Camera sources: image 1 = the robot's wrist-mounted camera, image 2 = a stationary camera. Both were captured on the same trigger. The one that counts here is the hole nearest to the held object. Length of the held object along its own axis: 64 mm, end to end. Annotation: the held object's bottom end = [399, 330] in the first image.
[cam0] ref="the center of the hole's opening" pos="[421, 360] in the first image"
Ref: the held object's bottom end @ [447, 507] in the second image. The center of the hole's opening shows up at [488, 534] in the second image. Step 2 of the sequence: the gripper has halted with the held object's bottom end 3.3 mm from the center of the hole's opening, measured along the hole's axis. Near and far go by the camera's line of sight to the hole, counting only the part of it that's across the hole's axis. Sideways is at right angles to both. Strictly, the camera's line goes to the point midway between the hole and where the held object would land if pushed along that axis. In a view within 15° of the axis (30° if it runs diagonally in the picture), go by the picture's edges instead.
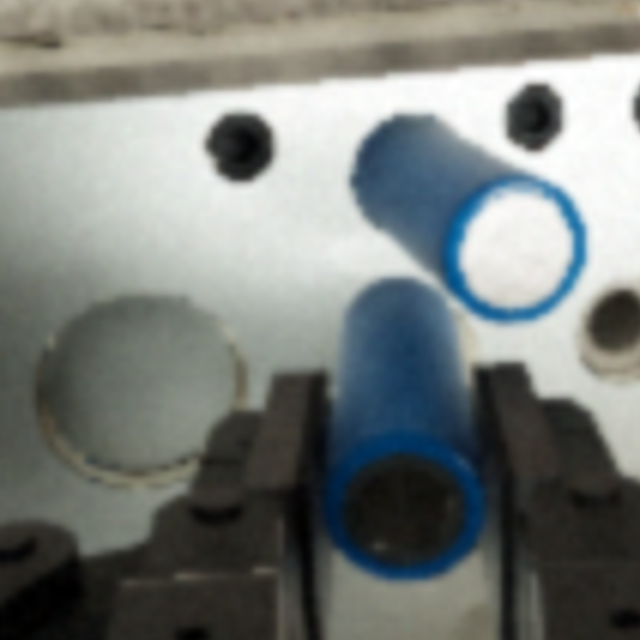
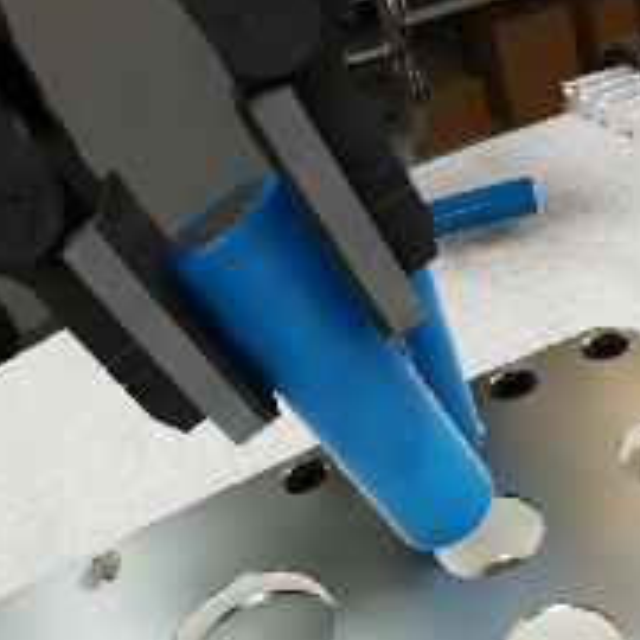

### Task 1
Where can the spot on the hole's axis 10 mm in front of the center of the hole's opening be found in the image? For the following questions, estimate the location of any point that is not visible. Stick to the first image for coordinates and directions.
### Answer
[439, 380]
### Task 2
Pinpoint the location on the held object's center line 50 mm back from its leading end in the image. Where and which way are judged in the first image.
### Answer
[402, 460]
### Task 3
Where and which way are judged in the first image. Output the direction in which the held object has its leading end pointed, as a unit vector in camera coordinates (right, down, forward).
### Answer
[0.01, -0.35, 0.94]
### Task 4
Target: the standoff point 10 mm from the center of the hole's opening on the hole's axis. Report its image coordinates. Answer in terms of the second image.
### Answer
[473, 491]
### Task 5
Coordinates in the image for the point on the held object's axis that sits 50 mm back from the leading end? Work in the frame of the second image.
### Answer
[276, 289]
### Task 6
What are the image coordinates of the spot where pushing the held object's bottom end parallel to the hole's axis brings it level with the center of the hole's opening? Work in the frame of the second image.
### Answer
[452, 521]
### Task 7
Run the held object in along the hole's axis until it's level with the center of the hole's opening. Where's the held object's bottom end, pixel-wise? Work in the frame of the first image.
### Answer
[394, 324]
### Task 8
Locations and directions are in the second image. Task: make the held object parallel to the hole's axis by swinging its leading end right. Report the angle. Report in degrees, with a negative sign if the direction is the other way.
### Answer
-14
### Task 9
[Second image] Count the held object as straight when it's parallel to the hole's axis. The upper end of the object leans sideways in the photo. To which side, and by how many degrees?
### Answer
Left, 14°
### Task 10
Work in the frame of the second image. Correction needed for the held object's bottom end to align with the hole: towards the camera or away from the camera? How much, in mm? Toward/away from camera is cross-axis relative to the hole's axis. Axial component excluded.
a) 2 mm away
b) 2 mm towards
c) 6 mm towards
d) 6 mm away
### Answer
c
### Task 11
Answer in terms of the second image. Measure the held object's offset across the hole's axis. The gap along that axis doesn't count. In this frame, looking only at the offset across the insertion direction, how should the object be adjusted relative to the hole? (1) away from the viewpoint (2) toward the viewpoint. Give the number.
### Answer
2
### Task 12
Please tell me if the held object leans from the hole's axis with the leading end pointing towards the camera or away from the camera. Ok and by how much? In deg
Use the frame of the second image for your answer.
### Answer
away, 2 degrees
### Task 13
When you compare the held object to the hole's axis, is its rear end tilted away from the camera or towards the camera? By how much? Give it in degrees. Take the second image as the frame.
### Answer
towards, 2 degrees
